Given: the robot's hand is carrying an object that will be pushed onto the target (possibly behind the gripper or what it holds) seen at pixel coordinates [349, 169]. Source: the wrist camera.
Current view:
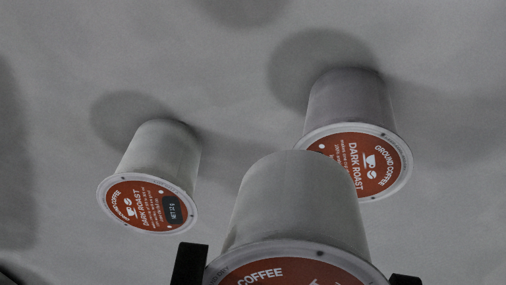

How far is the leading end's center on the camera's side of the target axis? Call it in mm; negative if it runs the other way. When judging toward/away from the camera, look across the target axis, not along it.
29.5
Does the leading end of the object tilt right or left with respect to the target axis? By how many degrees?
2° left
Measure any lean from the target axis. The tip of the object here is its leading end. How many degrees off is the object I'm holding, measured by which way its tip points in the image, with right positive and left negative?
-2°
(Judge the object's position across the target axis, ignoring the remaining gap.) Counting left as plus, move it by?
-18.4 mm
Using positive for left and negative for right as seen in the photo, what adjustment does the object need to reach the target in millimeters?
-18.4 mm
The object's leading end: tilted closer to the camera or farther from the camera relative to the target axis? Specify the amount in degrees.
11° farther
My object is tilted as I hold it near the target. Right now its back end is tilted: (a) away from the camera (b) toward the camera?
b
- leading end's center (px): (297, 194)
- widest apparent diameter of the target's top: 108 px
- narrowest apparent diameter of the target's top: 70 px
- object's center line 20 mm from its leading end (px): (295, 240)
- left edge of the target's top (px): (296, 167)
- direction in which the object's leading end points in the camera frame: [0.10, -0.57, 0.81]
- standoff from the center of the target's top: 38.0 mm
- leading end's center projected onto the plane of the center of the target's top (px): (303, 114)
